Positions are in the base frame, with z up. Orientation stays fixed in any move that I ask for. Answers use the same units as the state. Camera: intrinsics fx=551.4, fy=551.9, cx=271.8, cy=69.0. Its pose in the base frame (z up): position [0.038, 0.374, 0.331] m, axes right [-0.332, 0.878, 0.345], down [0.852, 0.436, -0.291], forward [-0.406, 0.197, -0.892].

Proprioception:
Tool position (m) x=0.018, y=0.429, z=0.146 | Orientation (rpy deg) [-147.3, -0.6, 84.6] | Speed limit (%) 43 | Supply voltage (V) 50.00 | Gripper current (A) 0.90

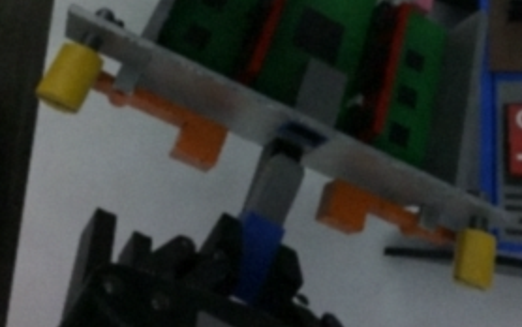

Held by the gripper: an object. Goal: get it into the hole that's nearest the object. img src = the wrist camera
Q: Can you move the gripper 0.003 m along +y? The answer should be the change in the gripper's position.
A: x=0.000, y=0.003, z=0.000
